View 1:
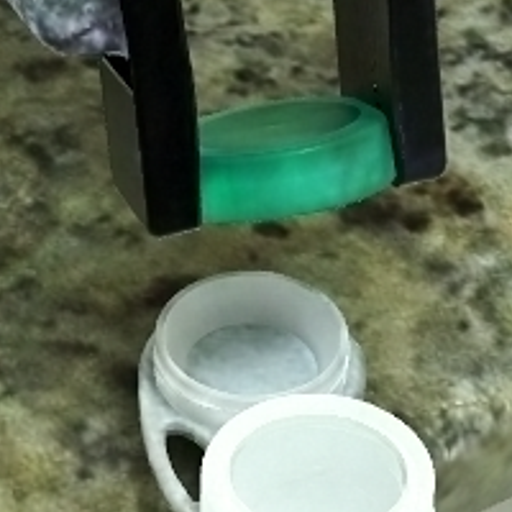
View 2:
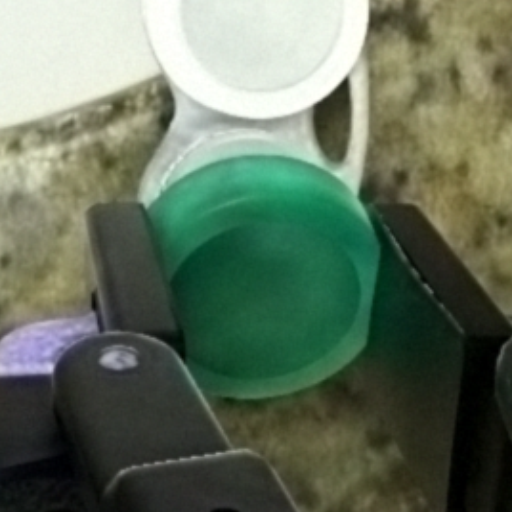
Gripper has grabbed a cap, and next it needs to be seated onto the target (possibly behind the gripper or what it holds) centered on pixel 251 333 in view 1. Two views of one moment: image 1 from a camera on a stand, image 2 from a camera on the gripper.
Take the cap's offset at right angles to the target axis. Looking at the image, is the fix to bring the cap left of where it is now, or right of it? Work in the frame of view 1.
The fix is to bring it left.
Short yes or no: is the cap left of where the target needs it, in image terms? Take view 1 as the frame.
No
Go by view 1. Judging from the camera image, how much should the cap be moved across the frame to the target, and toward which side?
3.8 mm toward the left
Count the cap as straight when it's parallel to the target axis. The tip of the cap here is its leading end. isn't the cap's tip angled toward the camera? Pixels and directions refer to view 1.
yes
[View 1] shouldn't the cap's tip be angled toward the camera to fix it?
no
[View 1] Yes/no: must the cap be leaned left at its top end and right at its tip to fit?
no
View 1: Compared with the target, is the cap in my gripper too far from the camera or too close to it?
It's too far from the camera.
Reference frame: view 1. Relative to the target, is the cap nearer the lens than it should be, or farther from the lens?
Farther
